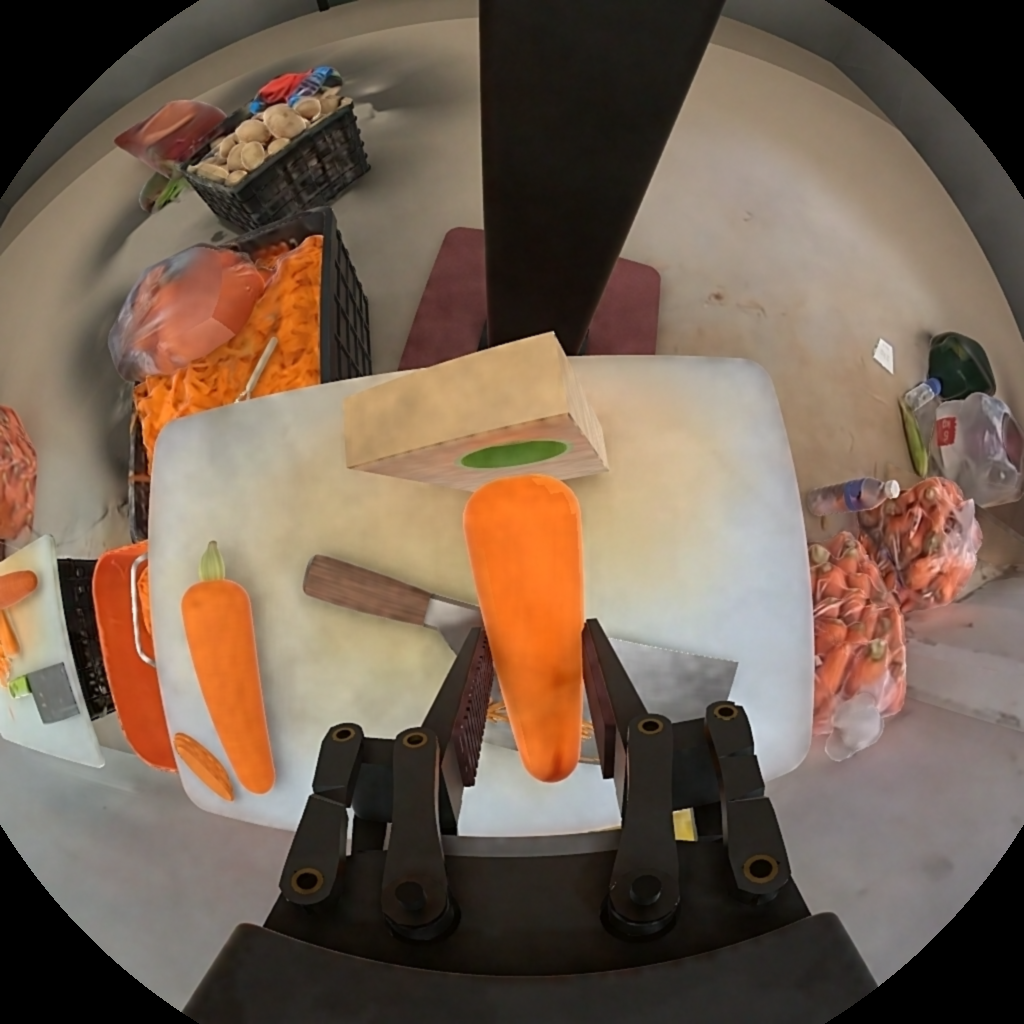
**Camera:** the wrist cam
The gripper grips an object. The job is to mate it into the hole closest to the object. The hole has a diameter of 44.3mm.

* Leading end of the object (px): (516, 476)
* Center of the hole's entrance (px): (514, 455)
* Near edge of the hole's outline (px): (512, 442)
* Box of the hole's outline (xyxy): [460, 440, 567, 468]
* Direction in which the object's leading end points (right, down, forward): [-0.13, -0.99, -0.07]
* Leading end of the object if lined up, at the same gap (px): (517, 479)
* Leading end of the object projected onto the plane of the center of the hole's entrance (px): (513, 451)
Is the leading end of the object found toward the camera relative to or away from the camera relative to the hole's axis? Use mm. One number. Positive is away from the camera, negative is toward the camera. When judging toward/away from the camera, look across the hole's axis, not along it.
-9
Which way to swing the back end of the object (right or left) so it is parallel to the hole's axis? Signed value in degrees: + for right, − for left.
1
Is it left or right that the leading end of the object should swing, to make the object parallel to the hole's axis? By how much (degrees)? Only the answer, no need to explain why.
1° left
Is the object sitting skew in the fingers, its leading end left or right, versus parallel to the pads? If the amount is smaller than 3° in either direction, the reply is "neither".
neither
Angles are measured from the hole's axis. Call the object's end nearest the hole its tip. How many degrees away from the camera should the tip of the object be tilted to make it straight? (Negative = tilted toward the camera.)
8°
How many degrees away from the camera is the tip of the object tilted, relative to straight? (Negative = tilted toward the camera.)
-8°
